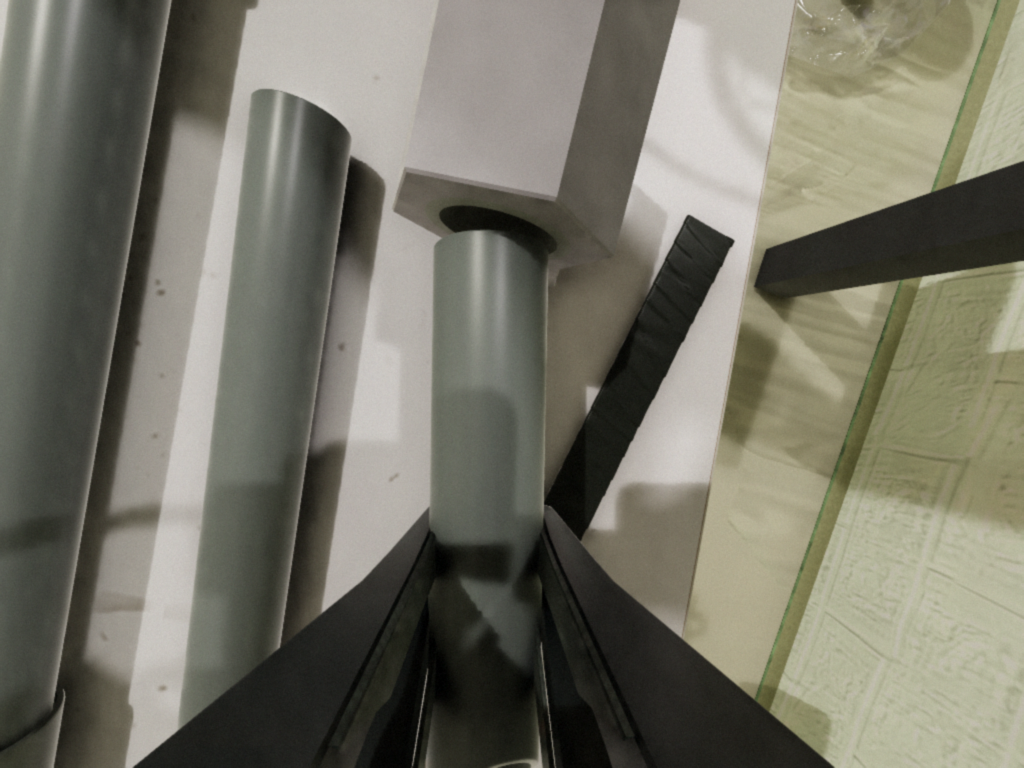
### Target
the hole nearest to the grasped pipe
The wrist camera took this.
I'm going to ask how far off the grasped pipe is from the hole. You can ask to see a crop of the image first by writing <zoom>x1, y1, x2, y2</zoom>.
<zoom>120, 110, 720, 710</zoom>
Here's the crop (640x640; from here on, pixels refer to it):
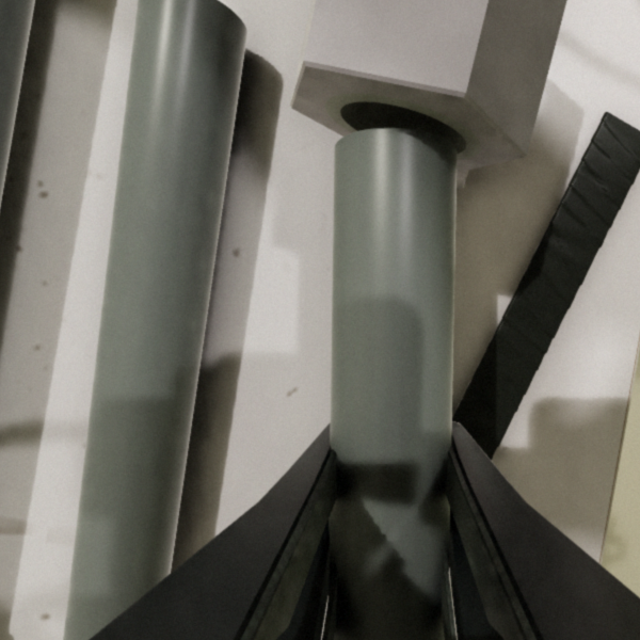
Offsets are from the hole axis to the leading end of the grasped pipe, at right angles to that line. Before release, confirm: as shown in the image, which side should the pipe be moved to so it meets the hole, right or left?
Right
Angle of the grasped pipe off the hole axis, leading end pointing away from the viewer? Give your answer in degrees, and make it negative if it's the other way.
6
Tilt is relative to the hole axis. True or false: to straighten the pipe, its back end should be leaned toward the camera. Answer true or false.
false
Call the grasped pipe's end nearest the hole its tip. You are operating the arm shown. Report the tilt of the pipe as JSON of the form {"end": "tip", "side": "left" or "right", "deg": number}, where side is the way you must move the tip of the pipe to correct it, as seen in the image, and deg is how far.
{"end": "tip", "side": "right", "deg": 12}
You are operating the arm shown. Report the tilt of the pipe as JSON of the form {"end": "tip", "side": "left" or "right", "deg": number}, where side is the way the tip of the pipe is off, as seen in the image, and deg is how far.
{"end": "tip", "side": "left", "deg": 12}
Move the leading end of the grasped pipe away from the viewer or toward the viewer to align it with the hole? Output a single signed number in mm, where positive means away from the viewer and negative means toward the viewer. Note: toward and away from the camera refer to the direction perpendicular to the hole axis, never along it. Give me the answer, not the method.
0
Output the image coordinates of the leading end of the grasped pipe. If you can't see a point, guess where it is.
[396, 152]
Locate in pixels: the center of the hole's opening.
[404, 132]
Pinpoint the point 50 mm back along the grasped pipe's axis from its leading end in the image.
[392, 381]
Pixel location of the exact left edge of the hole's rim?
[340, 113]
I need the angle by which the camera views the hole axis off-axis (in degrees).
73°
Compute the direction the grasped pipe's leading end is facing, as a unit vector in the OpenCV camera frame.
[0.02, -1.00, -0.01]
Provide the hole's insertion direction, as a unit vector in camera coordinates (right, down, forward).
[0.24, -0.97, -0.09]
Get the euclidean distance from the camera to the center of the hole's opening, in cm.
9.0 cm
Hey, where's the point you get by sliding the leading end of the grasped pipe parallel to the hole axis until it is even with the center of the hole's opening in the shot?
[401, 131]
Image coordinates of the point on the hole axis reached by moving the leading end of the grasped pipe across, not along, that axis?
[399, 152]
